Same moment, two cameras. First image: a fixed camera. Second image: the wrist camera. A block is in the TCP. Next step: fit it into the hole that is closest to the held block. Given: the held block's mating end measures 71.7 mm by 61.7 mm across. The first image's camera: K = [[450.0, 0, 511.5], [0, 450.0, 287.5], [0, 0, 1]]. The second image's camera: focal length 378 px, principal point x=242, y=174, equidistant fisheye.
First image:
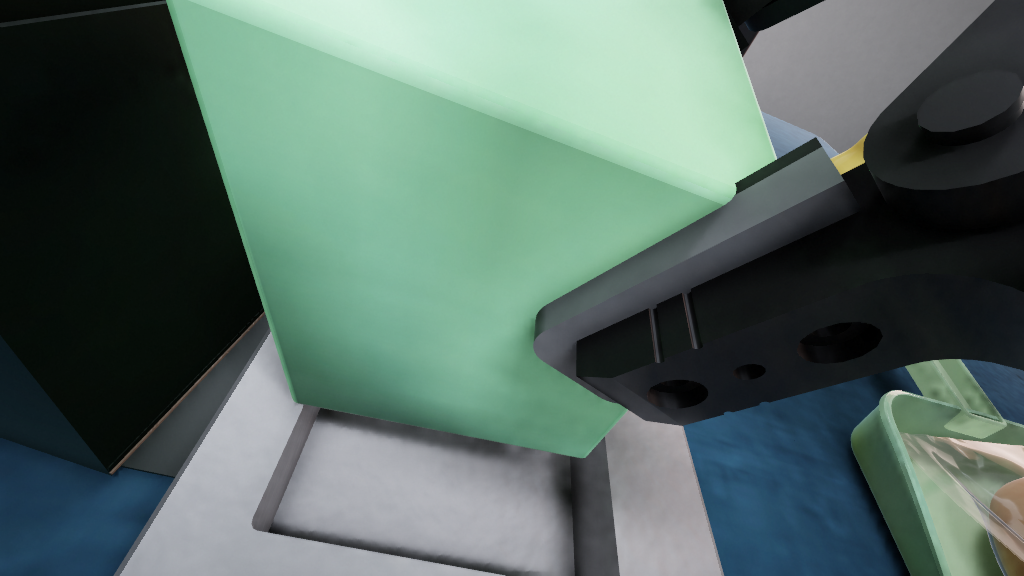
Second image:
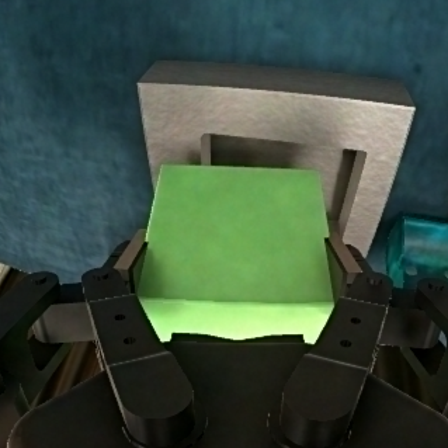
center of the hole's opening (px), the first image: x=472, y=382
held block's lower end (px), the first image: x=468, y=303
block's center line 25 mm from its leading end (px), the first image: x=485, y=228
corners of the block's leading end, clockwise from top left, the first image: x=387, y=195, x=579, y=240, x=586, y=461, x=285, y=406
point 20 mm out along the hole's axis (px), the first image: x=499, y=327
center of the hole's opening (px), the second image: x=277, y=196
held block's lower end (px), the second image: x=238, y=209
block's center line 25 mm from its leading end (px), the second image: x=235, y=251
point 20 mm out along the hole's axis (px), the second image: x=274, y=226
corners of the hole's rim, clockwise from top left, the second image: x=198, y=132, x=368, y=149, x=340, y=247, x=205, y=232
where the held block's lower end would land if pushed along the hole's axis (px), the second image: x=240, y=200
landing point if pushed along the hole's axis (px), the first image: x=461, y=320

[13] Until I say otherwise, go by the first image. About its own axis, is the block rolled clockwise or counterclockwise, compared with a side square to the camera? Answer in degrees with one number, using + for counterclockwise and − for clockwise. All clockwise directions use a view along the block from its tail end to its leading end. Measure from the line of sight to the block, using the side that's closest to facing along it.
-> 1.4

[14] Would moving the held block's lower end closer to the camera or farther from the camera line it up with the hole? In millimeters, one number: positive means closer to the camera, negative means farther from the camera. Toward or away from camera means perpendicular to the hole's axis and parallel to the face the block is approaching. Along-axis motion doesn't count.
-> 18

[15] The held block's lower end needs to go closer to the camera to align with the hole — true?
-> yes

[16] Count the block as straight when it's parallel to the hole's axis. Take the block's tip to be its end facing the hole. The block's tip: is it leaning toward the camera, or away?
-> away

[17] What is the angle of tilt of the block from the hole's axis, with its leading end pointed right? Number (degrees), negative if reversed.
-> 4.6

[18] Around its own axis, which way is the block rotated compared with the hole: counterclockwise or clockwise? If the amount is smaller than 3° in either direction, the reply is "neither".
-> neither

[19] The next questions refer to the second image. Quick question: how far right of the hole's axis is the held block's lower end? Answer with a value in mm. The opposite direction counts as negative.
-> -18
